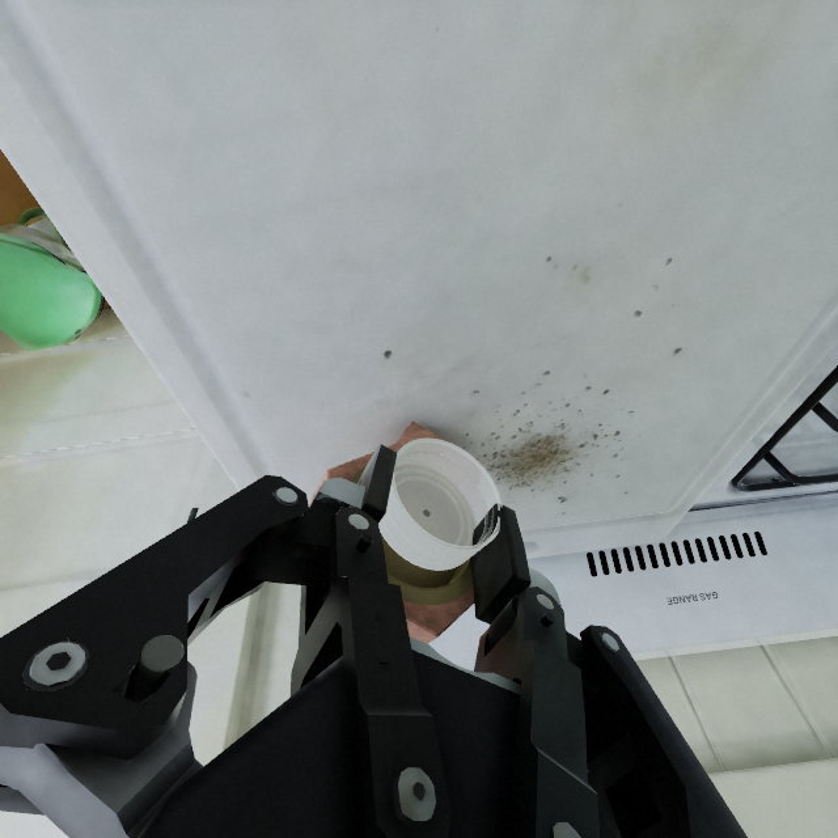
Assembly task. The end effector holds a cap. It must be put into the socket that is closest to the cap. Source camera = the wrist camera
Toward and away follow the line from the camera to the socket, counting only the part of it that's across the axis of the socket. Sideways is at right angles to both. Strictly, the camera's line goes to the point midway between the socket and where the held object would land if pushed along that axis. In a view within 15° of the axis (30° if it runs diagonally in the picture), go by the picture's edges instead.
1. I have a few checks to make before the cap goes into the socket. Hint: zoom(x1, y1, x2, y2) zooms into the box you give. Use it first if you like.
zoom(310, 410, 550, 650)
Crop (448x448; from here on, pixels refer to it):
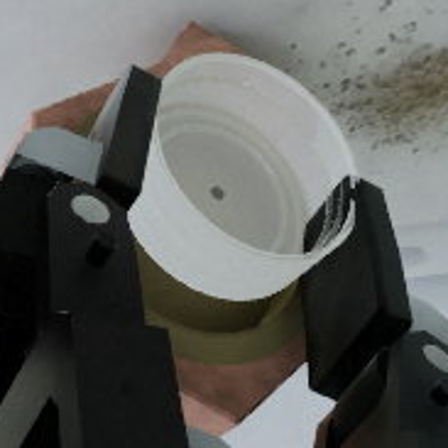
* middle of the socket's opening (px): (200, 211)
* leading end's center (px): (215, 195)
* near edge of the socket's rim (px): (126, 289)
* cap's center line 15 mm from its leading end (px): (252, 156)
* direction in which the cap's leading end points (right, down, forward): [-0.45, 0.63, 0.63]
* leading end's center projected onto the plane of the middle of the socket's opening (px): (206, 204)
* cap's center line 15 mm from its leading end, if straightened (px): (252, 156)
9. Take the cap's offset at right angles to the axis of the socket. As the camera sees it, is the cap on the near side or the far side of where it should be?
the far side
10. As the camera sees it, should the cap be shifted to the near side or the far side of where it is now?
the near side
